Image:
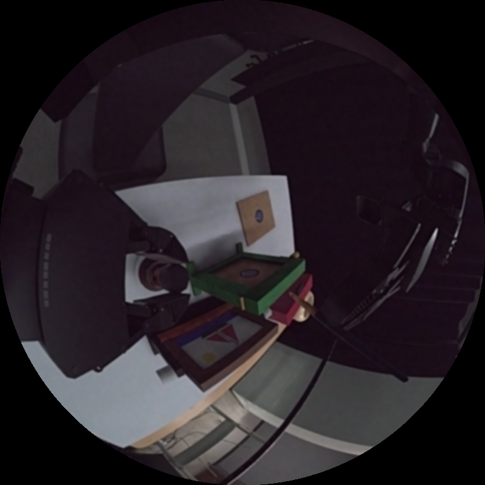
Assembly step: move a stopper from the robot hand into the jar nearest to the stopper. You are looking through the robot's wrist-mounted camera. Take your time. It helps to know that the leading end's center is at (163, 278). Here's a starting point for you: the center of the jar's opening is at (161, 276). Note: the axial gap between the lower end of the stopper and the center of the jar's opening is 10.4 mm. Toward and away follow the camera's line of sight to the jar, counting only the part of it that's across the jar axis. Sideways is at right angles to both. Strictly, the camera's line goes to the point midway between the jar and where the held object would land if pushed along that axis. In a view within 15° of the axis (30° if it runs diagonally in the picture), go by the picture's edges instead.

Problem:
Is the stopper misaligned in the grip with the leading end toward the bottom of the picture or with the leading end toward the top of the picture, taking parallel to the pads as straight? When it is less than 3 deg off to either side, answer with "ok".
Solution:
ok

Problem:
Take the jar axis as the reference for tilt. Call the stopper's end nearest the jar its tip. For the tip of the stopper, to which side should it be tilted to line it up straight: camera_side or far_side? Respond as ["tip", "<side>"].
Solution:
["tip", "far_side"]

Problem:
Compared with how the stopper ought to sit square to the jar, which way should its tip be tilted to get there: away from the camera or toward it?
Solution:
Away from the camera

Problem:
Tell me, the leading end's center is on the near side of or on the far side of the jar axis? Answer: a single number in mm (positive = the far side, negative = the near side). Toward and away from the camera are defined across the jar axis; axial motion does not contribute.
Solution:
-2.2

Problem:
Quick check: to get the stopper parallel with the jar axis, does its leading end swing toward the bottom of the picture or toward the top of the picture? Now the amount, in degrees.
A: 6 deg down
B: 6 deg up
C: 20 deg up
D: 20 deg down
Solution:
C

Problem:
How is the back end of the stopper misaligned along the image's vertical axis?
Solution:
Tilted up

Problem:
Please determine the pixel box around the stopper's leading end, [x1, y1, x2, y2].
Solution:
[156, 269, 169, 286]

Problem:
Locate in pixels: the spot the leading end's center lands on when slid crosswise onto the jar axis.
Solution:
(164, 278)

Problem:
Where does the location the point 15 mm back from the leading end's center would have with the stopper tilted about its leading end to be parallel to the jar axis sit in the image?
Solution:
(168, 281)

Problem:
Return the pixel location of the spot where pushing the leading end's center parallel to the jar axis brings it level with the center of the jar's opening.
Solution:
(160, 276)
